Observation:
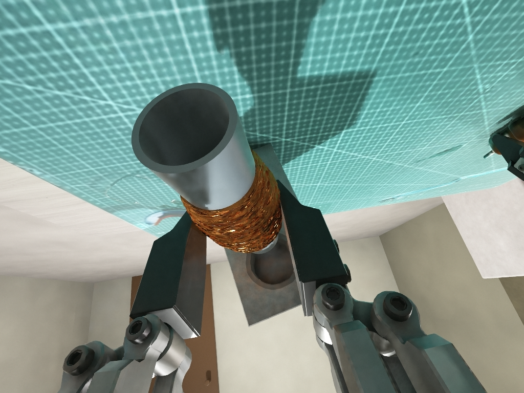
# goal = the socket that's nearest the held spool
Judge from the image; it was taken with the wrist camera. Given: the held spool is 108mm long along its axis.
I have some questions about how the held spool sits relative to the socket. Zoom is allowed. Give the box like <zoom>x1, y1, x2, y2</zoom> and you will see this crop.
<zoom>150, 110, 350, 310</zoom>
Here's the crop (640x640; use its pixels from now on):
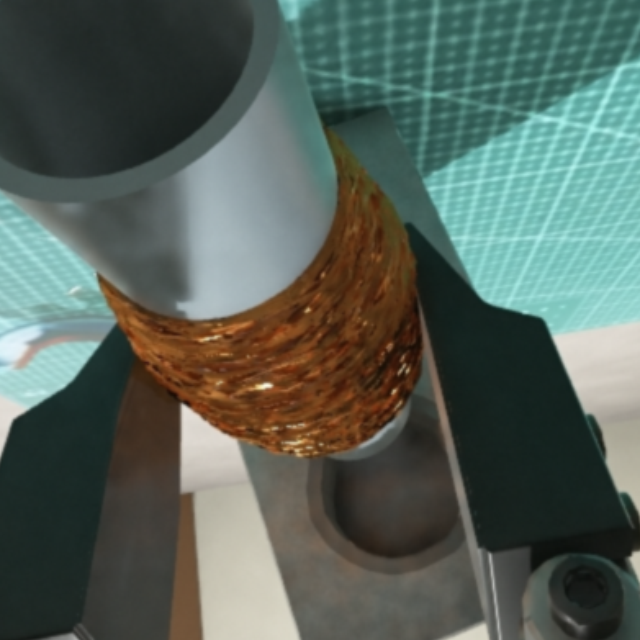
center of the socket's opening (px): (393, 479)
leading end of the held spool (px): (349, 397)
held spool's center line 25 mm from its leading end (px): (327, 364)
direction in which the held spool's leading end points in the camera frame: [0.14, 0.38, 0.91]
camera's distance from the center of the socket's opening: 15.6 cm
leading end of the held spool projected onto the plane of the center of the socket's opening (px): (352, 404)
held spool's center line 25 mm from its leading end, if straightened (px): (336, 363)

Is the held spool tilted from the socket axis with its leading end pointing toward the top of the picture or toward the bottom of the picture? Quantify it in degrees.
0°

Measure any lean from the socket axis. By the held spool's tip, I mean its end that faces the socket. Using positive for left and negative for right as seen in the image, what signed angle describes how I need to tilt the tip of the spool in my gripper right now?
4°

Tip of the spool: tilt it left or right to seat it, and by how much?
Left by 4°

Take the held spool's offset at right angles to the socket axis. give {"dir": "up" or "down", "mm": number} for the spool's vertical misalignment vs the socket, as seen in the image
{"dir": "up", "mm": 15.4}

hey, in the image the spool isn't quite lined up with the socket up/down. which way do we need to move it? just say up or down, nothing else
down
